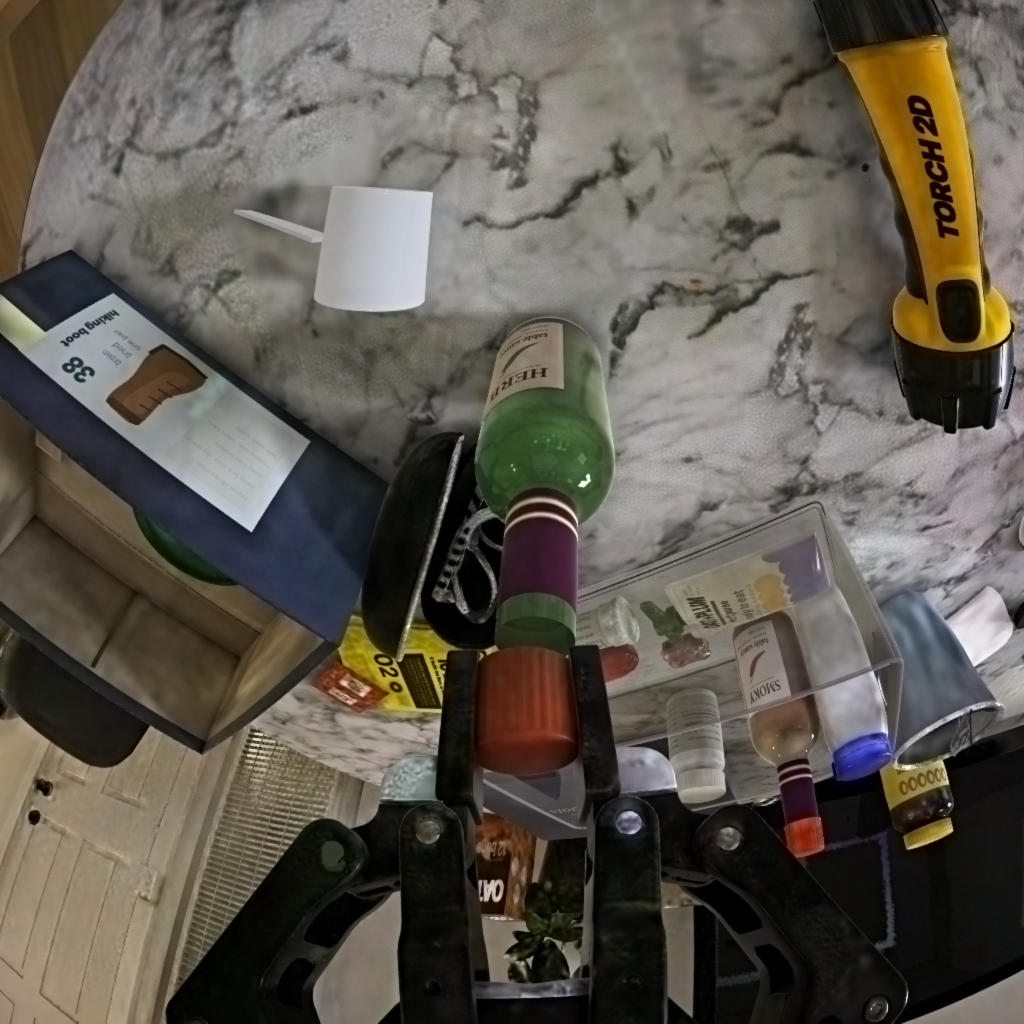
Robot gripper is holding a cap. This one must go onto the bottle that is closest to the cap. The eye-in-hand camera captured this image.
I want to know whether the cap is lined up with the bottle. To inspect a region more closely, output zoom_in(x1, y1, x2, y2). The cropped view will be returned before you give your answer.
zoom_in(390, 580, 630, 820)
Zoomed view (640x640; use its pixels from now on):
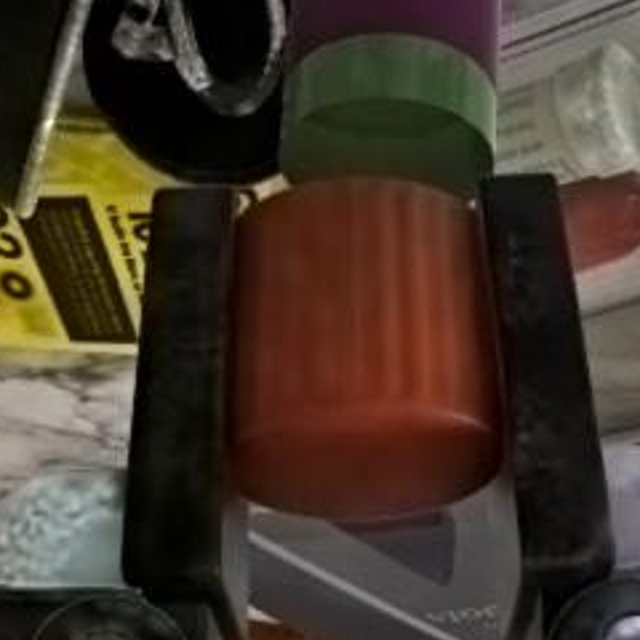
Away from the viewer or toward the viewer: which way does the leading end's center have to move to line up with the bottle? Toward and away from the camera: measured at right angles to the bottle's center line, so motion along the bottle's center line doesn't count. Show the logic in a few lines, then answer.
Leading end at (355, 251), bottle at (385, 164)
Gap along the axis ≈ 10.8 mm
Pushed straight on, it lands at (363, 154)
Its miss has a component of 8.8 px toward the viewer
Scale that way ≈ 6.13 px/mm
Offset = 8.8 / 6.13 = 1.4 mm
=> away
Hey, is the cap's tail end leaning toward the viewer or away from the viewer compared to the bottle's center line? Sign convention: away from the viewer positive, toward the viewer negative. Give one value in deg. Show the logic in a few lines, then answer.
Leading end at (355, 251)
20 mm back along its center line: (362, 454)
If it were straight, that would be at (339, 454)
The difference has a component of 1.0 px toward the viewer
At about 4.77 px/mm, that's 1.0 / 4.77 = 0.2 mm
Its tail end leans asin(0.2 / 20) = 1° that way, so its leading end points away from the viewer
=> -1
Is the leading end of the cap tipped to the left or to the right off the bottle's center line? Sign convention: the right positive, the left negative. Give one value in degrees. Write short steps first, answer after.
Leading end at (355, 251)
20 mm back along its center line: (362, 454)
If it were straight, that would be at (339, 454)
The difference has a component of 22.8 px to the right
At about 12.39 px/mm, that's 22.8 / 12.39 = 1.8 mm
Its tail end leans asin(1.8 / 20) = 5° that way, so its leading end points to the left
=> -5
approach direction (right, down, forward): [0.08, -0.65, 0.76]
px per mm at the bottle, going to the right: 10.6
